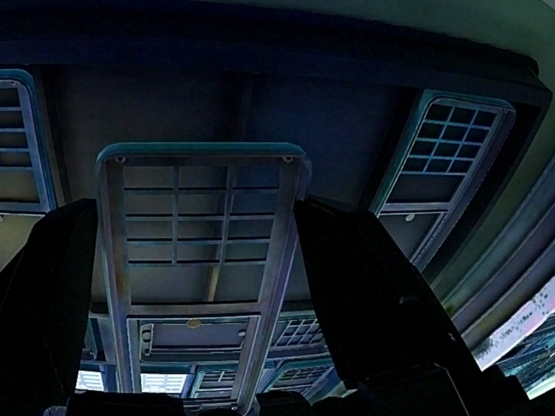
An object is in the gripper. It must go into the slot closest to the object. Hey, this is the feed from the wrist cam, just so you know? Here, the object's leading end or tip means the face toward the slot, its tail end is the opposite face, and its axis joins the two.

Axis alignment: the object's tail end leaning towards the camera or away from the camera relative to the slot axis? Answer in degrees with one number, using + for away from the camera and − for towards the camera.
-12.7
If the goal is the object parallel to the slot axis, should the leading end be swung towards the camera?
Yes
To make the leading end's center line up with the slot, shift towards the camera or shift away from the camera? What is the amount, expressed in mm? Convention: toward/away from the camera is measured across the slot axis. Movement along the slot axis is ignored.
8.6 mm towards
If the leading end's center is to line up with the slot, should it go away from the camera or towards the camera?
Towards
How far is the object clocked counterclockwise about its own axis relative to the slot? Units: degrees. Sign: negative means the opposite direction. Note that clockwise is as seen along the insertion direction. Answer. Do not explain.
0.7
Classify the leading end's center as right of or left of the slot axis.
Right
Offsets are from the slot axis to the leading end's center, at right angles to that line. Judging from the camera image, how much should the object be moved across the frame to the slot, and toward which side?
16.6 mm toward the left
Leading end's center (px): (193, 316)
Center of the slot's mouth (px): (145, 227)
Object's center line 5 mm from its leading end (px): (194, 326)
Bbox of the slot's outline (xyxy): [37, 56, 248, 316]
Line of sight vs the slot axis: 47.8°
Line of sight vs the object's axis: 48.1°
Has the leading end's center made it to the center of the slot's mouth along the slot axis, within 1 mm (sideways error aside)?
No
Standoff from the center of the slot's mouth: 34.9 mm
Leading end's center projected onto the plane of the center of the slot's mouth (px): (188, 240)
